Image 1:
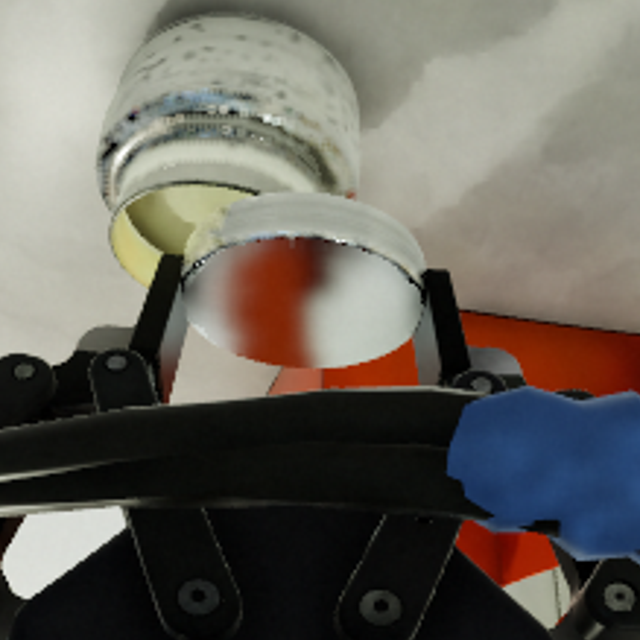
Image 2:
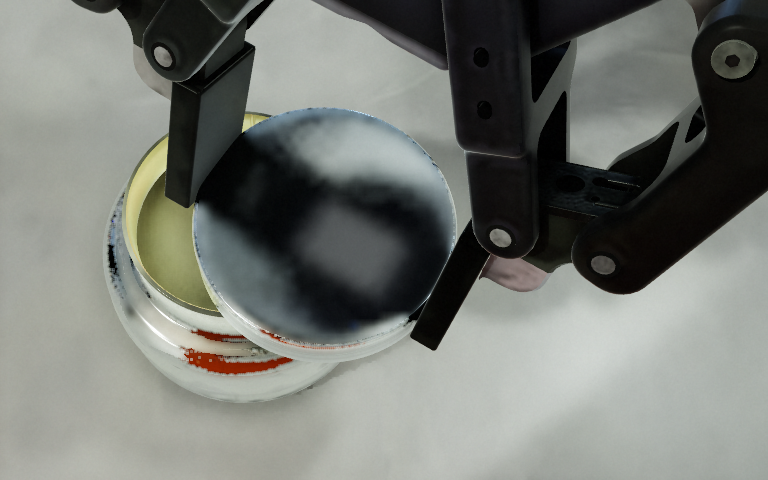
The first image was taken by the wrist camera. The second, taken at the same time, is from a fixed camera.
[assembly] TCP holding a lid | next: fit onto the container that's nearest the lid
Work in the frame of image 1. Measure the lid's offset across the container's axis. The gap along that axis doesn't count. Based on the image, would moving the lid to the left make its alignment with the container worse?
No
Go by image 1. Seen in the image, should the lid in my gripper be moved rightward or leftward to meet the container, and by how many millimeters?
Leftward, 24.5 mm
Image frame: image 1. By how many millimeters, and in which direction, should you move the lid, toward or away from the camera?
4.3 mm away from the camera
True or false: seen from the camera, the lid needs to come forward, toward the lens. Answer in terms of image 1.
False
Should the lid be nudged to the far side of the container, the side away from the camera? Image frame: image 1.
Yes
